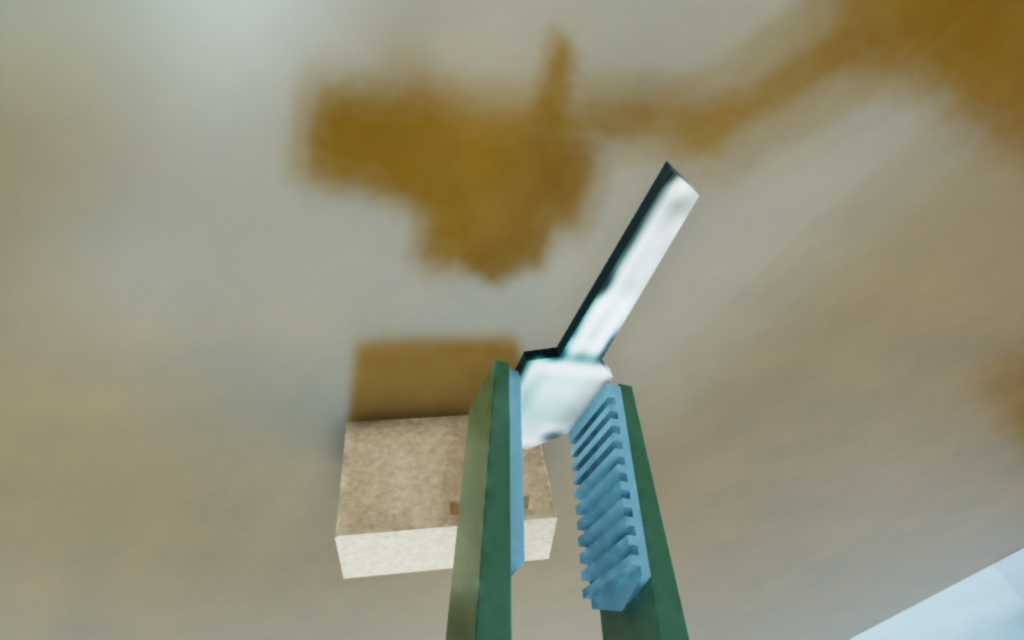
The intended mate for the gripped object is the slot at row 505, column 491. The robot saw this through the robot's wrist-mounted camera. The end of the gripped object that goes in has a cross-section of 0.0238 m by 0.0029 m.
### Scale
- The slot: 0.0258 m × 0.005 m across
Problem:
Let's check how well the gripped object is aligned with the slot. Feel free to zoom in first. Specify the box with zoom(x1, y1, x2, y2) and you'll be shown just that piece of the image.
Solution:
zoom(240, 110, 730, 600)
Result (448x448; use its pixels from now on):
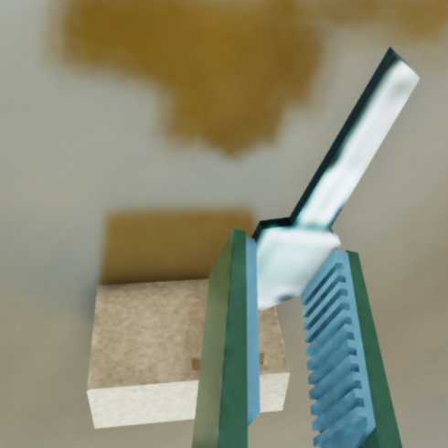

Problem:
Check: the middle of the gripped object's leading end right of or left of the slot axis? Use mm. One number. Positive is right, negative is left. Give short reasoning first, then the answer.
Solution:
Leading end at [256, 306], slot at [229, 361]
Gap along the axis ≈ 30.6 mm
Pushed straight in, it lands at [249, 363]
Its miss has a component of 19.7 px right
Scale that way ≈ 2.88 px/mm
Offset = 19.7 / 2.88 = 6.8 mm
=> 6.8

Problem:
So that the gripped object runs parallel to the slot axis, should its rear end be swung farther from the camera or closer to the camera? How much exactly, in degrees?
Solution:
Farther, 4 deg

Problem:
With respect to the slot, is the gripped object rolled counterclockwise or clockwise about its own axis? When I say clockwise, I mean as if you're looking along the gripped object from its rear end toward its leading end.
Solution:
Counterclockwise

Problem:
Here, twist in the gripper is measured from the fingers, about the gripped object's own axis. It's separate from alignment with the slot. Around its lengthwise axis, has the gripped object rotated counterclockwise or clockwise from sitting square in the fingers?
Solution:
Counterclockwise

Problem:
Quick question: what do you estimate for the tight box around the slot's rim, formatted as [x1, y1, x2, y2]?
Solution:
[191, 352, 267, 370]

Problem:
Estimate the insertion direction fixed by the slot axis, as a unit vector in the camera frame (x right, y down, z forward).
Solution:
[-0.07, 0.78, 0.62]

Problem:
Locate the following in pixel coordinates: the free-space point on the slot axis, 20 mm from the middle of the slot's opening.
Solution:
[232, 325]

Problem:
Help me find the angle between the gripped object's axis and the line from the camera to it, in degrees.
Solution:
38 deg

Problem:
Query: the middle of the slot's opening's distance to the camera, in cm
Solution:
19.4 cm

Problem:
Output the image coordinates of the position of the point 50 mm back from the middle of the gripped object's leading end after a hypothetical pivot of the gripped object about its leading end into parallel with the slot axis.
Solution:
[272, 178]

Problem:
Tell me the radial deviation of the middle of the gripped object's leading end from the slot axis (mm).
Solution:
6.8 mm
